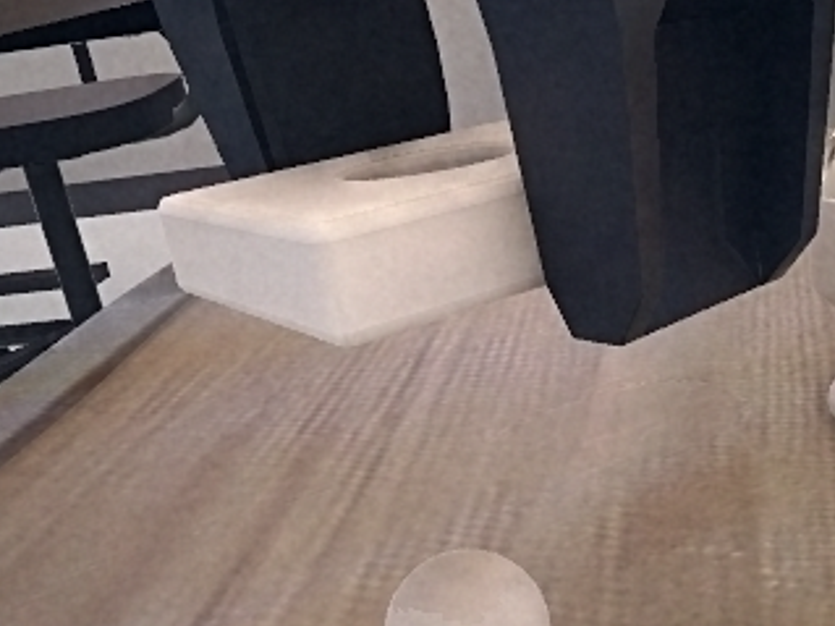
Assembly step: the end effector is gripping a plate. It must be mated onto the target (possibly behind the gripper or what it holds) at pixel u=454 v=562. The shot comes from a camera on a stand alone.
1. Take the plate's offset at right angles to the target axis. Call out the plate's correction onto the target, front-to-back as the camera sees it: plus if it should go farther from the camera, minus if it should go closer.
+2.5 mm
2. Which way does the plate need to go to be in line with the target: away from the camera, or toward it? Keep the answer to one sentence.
It needs to go away from the camera.
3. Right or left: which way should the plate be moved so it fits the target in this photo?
left
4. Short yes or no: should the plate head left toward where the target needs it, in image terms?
Yes
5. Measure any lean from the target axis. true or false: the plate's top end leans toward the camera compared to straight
false
